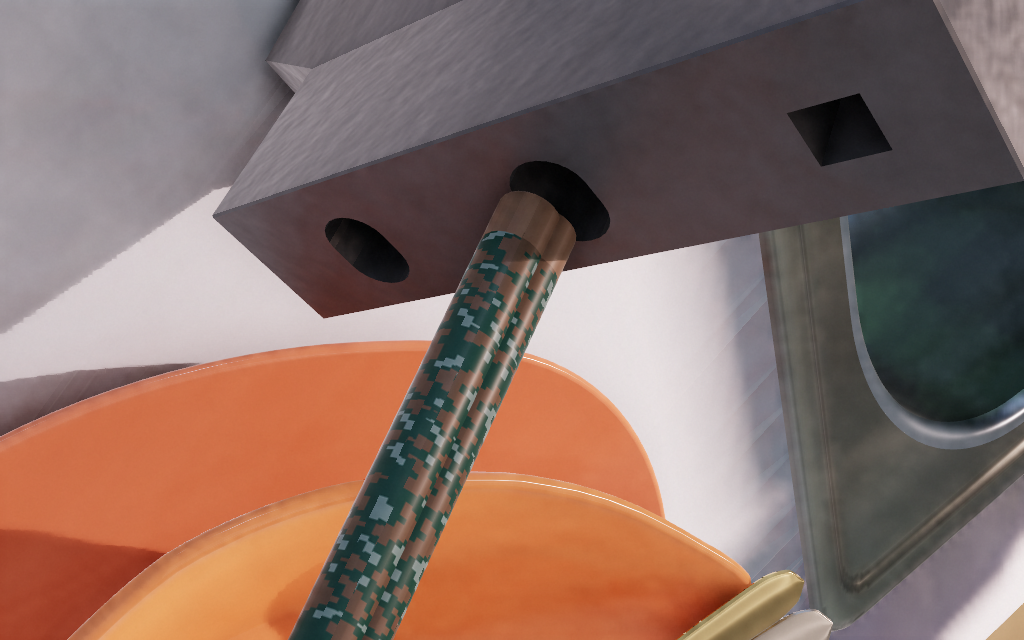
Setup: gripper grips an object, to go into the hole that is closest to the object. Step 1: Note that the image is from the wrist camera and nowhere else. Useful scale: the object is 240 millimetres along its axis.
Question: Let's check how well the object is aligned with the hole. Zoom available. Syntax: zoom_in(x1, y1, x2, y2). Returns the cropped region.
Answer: zoom_in(280, 90, 710, 520)
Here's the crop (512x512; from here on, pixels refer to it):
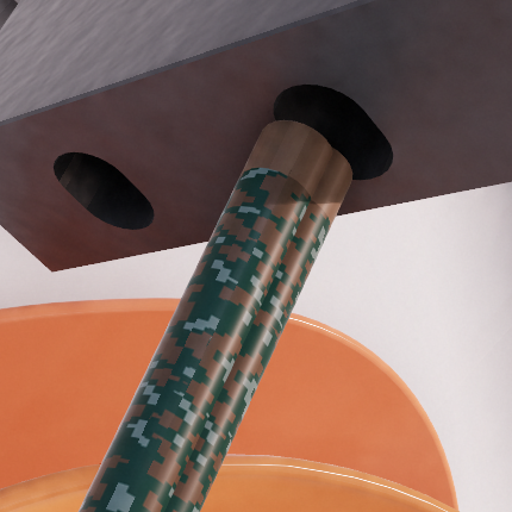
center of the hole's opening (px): (332, 133)
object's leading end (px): (308, 153)
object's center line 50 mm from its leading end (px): (143, 502)
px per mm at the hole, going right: 8.1
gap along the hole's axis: 2 mm
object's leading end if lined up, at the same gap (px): (328, 143)
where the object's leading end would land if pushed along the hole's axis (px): (313, 143)
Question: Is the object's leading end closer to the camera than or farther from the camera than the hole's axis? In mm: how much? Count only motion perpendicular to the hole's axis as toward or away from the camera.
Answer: farther, 4 mm
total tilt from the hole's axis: 1°
